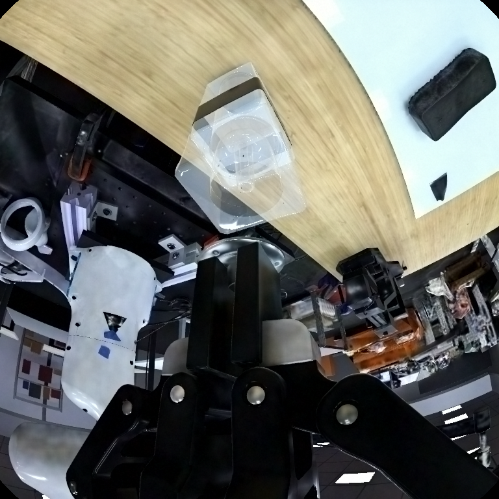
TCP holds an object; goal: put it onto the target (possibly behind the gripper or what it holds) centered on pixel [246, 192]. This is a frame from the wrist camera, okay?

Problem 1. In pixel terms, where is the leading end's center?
[241, 263]
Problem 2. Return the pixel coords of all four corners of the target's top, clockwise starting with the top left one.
[170, 172], [282, 127], [309, 211], [222, 237]
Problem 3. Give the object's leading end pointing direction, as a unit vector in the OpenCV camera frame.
[-0.06, -0.82, 0.58]
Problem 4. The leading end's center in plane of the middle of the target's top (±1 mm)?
no
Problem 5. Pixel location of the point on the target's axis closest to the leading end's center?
[250, 253]
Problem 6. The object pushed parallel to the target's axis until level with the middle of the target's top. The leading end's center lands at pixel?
[238, 203]
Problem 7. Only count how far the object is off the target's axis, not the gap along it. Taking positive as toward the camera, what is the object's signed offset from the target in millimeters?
-6.2 mm
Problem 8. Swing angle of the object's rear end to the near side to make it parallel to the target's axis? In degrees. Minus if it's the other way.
0
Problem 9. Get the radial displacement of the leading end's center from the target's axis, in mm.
7.1 mm
